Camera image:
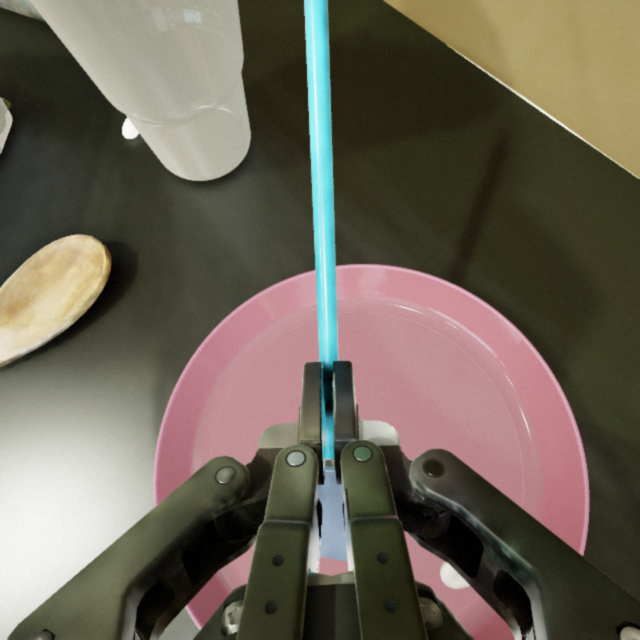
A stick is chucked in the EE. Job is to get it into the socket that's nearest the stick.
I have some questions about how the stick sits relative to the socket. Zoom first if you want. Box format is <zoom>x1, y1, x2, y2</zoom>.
<zoom>270, 370, 380, 480</zoom>
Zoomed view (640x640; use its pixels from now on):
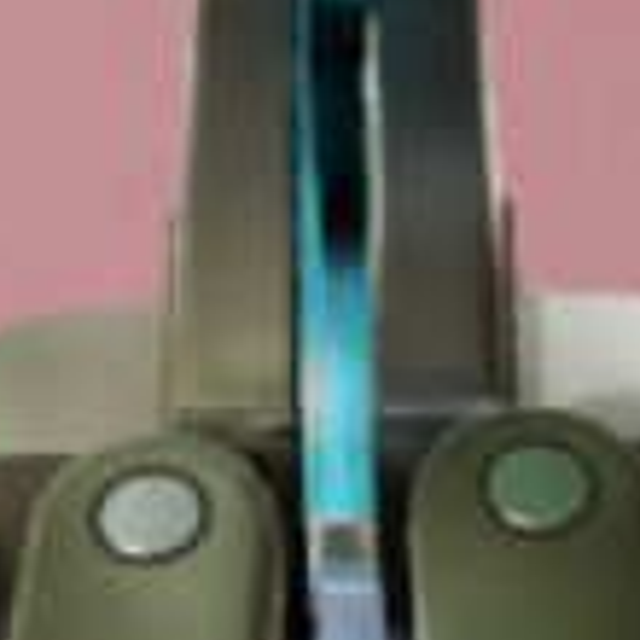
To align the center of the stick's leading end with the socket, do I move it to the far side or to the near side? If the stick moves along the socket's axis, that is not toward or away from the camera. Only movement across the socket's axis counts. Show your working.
Leading end at [363, 495], socket at [361, 540]
Gap along the axis ≈ 2.0 mm
Pushed straight in, it lands at [363, 524]
Its miss has a component of 16.0 px to the far side
Scale that way ≈ 5.29 px/mm
Offset = 16.0 / 5.29 = 3.0 mm
=> Near side
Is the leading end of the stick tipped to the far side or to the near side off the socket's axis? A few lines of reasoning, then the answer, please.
If it were straight, the stick would be seen about 71° from end-on
It's seen about 58° from end-on
Its rear end leans 71 - 58 = 13° to the near side, so its leading end points to the far side
=> Far side
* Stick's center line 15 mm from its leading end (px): [355, 295]
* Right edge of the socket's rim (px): [420, 539]
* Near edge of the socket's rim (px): [362, 562]
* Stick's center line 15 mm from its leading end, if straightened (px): [356, 276]
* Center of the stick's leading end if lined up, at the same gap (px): [360, 511]
